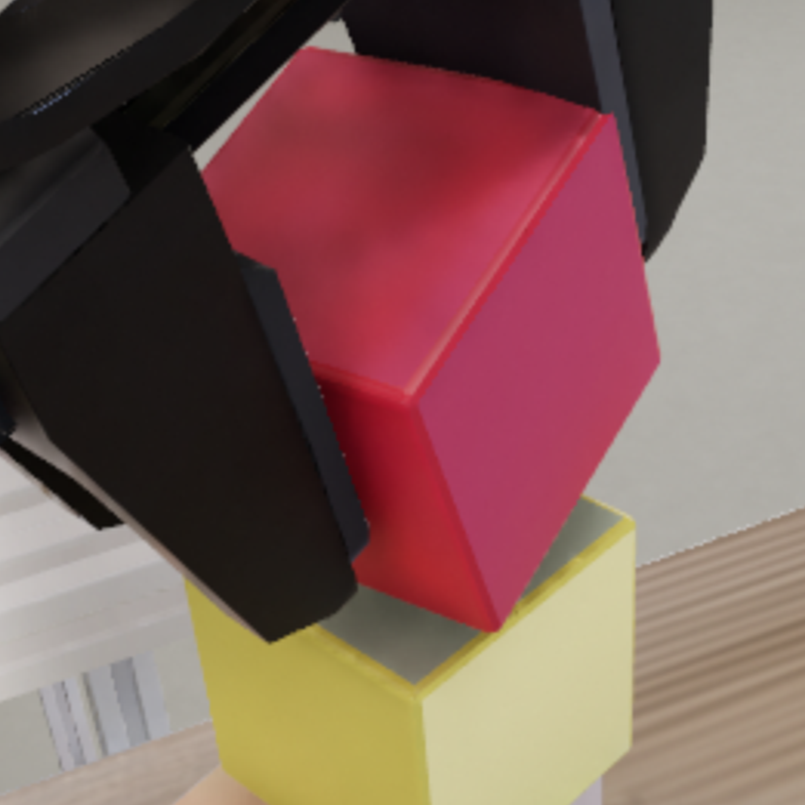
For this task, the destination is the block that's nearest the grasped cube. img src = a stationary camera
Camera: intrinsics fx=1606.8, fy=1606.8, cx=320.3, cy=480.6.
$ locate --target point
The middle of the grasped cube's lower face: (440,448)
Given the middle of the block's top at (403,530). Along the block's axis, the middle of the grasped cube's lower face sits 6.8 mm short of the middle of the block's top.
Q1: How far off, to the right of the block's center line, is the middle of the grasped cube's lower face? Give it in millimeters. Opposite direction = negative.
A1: 3.8

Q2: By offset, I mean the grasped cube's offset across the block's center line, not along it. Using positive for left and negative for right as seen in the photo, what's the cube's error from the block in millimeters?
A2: -3.8 mm

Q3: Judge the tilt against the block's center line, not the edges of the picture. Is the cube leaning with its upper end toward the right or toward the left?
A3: Its upper end is leaning toward the left.

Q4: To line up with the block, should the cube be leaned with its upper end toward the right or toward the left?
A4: Its upper end should be leaned toward the right.

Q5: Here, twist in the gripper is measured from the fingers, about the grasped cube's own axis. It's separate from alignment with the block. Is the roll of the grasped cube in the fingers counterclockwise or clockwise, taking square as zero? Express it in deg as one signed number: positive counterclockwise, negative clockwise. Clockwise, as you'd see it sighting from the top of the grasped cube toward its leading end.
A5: 9

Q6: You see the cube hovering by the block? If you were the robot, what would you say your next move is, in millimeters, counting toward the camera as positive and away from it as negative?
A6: +2.6 mm

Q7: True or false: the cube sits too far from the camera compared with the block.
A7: True

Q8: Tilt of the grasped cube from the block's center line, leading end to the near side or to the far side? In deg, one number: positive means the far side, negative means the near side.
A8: 14

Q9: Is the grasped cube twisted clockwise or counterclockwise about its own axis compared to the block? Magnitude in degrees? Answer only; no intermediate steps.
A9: counterclockwise, 10 degrees

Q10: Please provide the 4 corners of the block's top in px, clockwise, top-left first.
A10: (170,546), (396,396), (642,514), (413,701)

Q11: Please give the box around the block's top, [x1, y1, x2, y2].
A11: [170, 396, 642, 701]

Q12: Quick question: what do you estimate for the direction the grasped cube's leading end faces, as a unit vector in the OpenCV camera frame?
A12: [0.28, 0.59, 0.76]

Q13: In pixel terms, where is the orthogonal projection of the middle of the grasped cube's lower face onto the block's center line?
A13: (398,469)
